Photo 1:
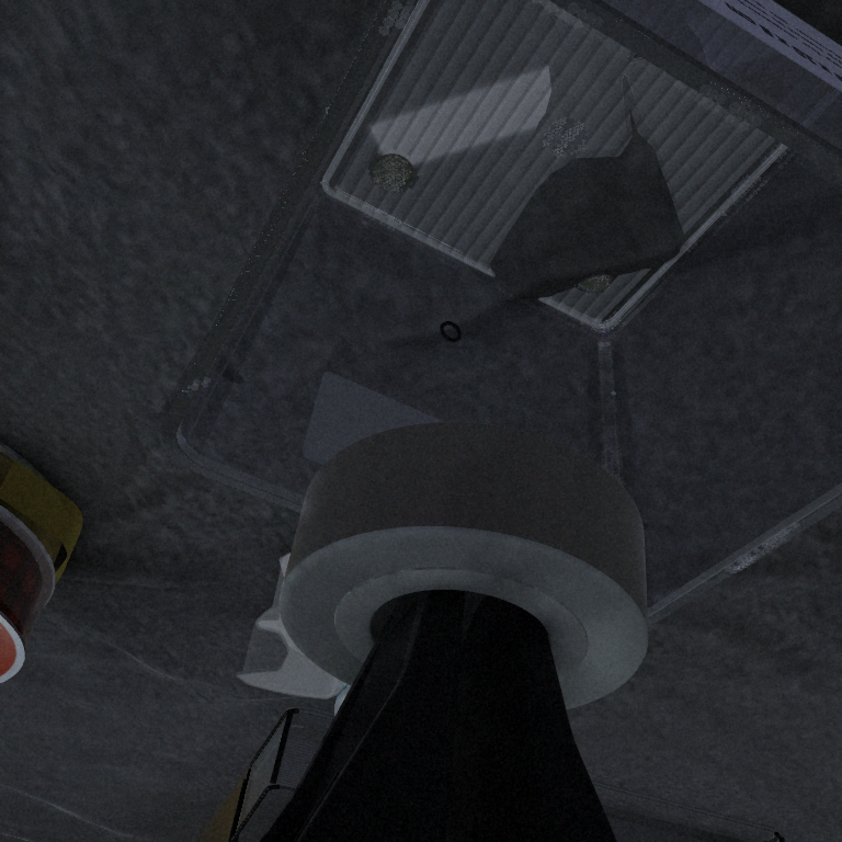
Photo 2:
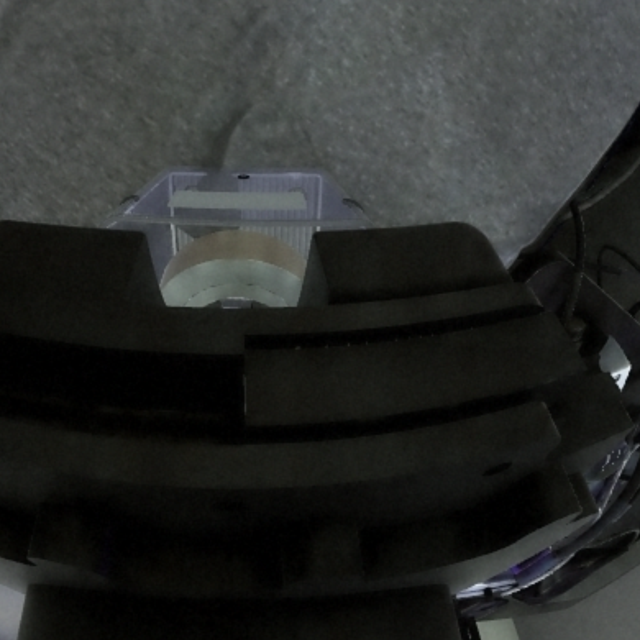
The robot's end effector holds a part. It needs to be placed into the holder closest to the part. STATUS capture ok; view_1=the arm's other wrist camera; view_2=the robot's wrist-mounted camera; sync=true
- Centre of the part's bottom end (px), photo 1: (470, 533)
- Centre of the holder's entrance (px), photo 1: (566, 401)
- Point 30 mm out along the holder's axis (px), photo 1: (567, 574)
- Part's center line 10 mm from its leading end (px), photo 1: (464, 587)
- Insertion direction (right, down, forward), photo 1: [0.10, -0.74, 0.66]
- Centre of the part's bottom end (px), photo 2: (238, 296)
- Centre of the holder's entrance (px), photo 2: (238, 331)
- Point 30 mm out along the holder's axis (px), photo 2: (234, 386)
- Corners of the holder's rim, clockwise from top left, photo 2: (101, 219), (375, 224), (349, 405), (132, 399)
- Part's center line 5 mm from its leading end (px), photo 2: (238, 304)
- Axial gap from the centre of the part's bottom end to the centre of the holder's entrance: 0.0098 m
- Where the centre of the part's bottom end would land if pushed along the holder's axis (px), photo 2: (240, 280)
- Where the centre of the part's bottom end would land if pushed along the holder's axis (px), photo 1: (474, 485)

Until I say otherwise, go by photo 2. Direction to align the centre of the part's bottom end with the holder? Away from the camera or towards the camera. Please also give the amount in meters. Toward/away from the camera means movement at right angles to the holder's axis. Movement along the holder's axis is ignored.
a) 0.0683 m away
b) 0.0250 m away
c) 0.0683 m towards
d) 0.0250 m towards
b

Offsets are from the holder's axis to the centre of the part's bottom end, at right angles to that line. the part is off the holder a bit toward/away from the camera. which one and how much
toward, 25.0 mm

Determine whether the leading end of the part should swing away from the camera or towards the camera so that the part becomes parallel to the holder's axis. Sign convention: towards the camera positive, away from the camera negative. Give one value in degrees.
1

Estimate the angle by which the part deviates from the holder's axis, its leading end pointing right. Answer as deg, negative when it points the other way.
-1

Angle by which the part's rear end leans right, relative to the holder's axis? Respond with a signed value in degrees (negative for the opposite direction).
1

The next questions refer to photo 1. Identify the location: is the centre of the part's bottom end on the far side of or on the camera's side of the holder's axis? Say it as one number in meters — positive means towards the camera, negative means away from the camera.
-0.0209

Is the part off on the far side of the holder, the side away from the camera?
Yes
